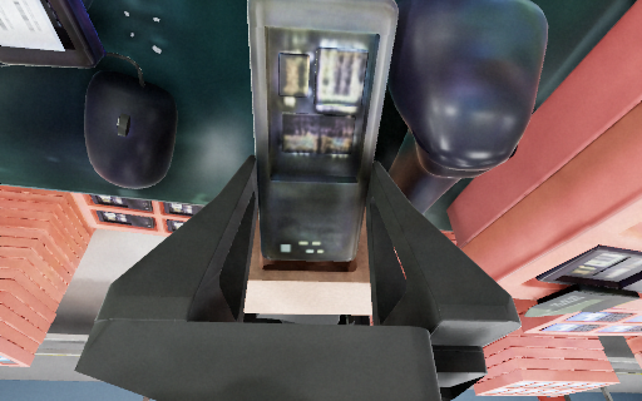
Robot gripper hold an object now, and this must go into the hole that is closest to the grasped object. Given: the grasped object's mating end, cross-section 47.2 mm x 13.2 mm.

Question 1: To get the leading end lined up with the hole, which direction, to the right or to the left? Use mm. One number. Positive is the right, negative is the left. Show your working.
Leading end at x=309, y=254, hole at x=308, y=257
Gap along the axis ≈ 3.4 mm
Pushed straight in, it lands at x=308, y=257
Its miss has a component of 0.0 px to the right
Scale that way ≈ 1.95 px/mm
Offset = 0.0 / 1.95 = 0.0 mm
Answer: 0.0
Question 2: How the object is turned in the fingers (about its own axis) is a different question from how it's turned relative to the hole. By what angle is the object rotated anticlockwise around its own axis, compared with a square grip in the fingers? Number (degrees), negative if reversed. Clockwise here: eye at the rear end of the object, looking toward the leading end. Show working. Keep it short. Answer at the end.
Across its leading end, its midline runs from x=265, y=253 to x=352, y=254
Square in the fingers, that would run from x=265, y=252 to x=352, y=255
So it's rolled about 1° anticlockwise
Answer: +1
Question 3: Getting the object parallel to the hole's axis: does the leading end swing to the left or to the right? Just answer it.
Left
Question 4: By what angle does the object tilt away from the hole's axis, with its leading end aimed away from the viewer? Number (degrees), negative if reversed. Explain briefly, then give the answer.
Leading end at x=309, y=254
50 mm back along its center line: x=314, y=167
If it were straight, that would be at x=317, y=190
The difference has a component of 26.0 px away from the viewer
At about 1.82 px/mm, that's 26.0 / 1.82 = 14.3 mm
Its rear end leans asin(14.3 / 50) = 17° that way, so its leading end points toward the viewer
Answer: -17
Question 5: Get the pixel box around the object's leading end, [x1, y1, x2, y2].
[263, 245, 353, 263]
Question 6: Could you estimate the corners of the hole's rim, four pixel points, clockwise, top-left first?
x=261, y=242, x=354, y=245, x=357, y=272, x=258, y=270
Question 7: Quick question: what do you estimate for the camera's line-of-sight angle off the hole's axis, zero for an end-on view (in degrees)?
29
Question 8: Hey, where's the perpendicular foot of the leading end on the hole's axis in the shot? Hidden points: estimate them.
x=309, y=253
